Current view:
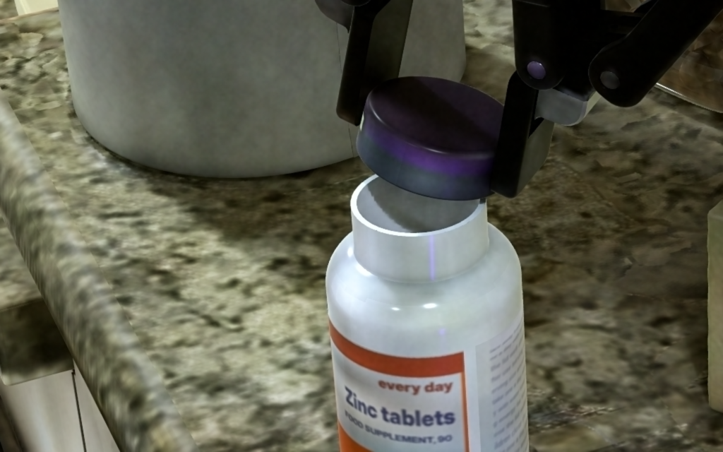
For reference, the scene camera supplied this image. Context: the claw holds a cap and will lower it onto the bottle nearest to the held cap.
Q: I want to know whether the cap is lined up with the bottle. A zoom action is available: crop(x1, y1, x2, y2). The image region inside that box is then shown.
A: crop(240, 10, 570, 340)
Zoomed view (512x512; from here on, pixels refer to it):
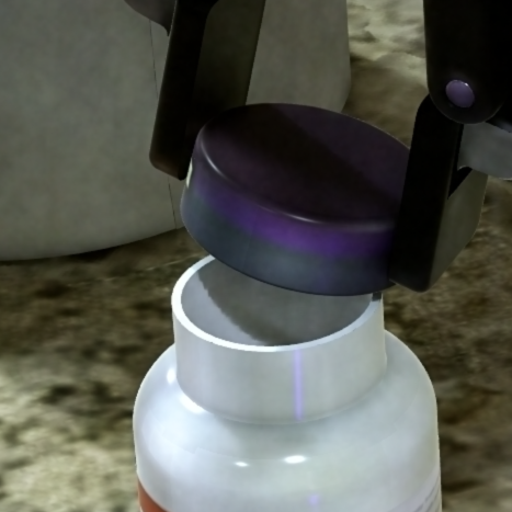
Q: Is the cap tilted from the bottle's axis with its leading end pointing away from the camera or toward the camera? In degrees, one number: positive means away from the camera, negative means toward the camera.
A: -1
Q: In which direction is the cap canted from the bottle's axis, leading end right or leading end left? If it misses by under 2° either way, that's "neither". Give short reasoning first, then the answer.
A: Leading end at (298, 232)
10 mm back along its center line: (312, 179)
If it were straight, that would be at (295, 179)
The difference has a component of 16.9 px right
At about 6.23 px/mm, that's 16.9 / 6.23 = 2.7 mm
Its top leans asin(2.7 / 10) = 16° that way, so its leading end points left
=> left
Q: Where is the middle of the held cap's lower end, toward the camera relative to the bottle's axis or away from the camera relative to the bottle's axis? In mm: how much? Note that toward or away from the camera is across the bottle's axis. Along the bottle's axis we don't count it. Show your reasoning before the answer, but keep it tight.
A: Leading end at (298, 232), bottle at (276, 294)
Gap along the axis ≈ 5.8 mm
Pushed straight on, it lands at (300, 263)
Its miss has a component of 29.1 px away from the camera
Scale that way ≈ 3.26 px/mm
Offset = 29.1 / 3.26 = 8.9 mm
=> away, 8.9 mm
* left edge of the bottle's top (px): (170, 300)
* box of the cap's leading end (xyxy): [179, 170, 416, 298]
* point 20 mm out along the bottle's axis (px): (269, 187)
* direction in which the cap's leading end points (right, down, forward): [-0.21, 0.84, 0.51]
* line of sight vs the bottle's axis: 58°
